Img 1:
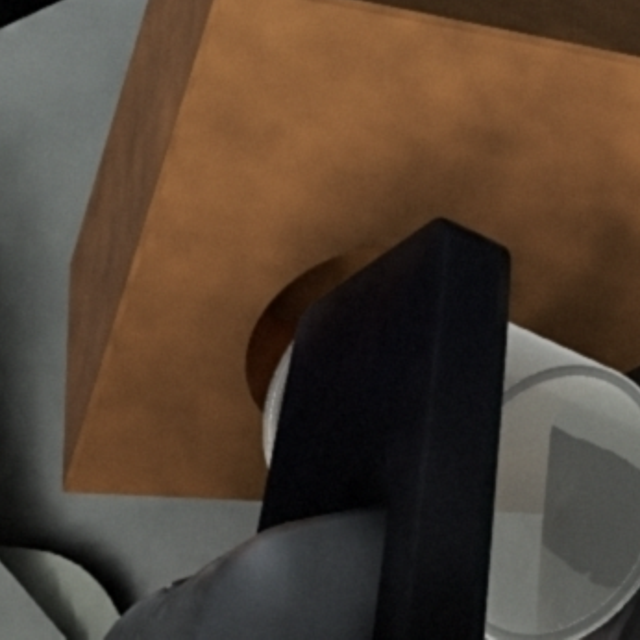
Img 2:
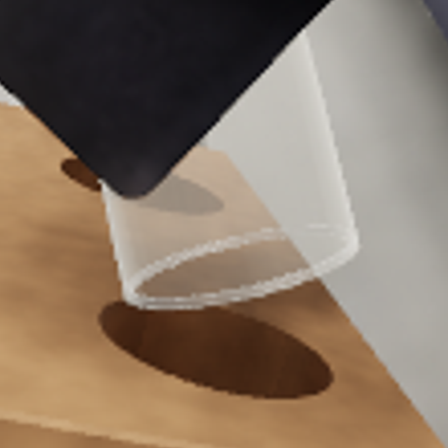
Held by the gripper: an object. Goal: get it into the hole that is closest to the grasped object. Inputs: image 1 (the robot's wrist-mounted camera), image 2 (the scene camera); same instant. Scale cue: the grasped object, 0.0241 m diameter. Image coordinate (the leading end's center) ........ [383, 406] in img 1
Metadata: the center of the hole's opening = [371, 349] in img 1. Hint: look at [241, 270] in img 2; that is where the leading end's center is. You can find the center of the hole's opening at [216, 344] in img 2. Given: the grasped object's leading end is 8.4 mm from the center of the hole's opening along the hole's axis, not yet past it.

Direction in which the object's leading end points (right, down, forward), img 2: [0.22, 0.96, 0.15]

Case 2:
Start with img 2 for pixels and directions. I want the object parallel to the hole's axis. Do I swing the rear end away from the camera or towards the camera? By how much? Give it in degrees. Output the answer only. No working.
Towards, 0.9 degrees
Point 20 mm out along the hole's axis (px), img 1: [405, 488]

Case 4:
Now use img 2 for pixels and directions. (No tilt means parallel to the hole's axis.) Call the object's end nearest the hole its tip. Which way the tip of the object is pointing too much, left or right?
It points too much to the right.

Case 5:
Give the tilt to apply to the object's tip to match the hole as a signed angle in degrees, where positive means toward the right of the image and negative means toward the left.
-28.0°
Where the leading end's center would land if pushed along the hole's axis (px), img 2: [220, 345]
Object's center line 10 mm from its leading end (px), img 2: [220, 174]
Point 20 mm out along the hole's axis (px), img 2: [269, 159]
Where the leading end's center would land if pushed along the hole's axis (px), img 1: [370, 352]
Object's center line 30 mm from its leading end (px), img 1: [538, 493]
